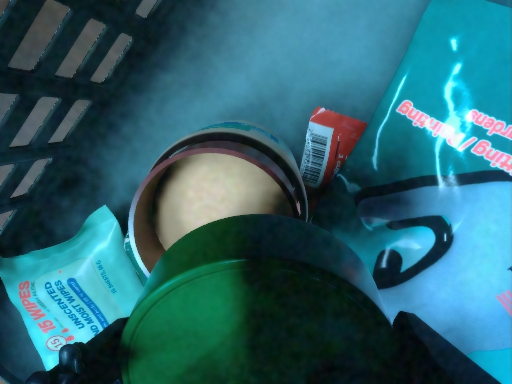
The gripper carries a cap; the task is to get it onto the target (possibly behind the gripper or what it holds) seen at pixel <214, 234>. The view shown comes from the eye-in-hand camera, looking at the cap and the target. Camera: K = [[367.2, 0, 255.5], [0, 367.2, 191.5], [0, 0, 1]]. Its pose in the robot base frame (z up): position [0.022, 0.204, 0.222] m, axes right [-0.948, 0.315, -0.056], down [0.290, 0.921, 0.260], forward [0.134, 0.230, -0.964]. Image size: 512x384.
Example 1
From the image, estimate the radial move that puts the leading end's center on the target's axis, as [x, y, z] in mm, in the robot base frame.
[10.8, -20.8, 0.0]

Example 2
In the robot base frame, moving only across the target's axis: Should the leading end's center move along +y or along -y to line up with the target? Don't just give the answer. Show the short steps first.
Move right ≈ -20.0 mm, along [-0.86, 0.52, 0.00]
Move to the far side ≈ -12.3 mm, along [0.52, 0.86, 0.00]
y: -20.0 × 0.52 + -12.3 × 0.86 = -21.0 mm
=> -y

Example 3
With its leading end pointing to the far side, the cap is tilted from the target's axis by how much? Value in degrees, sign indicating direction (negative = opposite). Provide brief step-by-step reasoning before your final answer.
If it were straight, the cap would be seen about 35° from end-on
It's seen about 41° from end-on
Its rear end leans 41 - 35 = 6° to the far side, so its leading end points to the near side
=> -6

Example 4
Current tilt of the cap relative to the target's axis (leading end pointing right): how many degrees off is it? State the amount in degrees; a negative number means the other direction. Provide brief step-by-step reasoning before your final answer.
Leading end at [260, 321]
20 mm back along its center line: [258, 380]
If it were straight, that would be at [256, 373]
The difference has a component of 3.6 px right
At about 4.3 px/mm, that's 3.6 / 4.3 = 0.8 mm
Its rear end leans asin(0.8 / 20) = 2° that way, so its leading end points left
=> -2

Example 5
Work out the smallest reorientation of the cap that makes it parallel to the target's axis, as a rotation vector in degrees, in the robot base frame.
[6, -1, 0]

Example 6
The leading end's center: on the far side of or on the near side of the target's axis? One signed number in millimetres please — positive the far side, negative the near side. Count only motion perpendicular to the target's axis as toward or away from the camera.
12.3

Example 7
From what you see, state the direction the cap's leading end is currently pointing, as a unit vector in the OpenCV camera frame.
[0.04, -0.36, 0.93]

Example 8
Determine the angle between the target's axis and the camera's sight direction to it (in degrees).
24 degrees

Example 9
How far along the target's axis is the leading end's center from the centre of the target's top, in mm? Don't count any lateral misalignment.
24.0 mm

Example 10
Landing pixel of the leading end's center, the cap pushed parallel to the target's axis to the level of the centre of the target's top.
[263, 279]
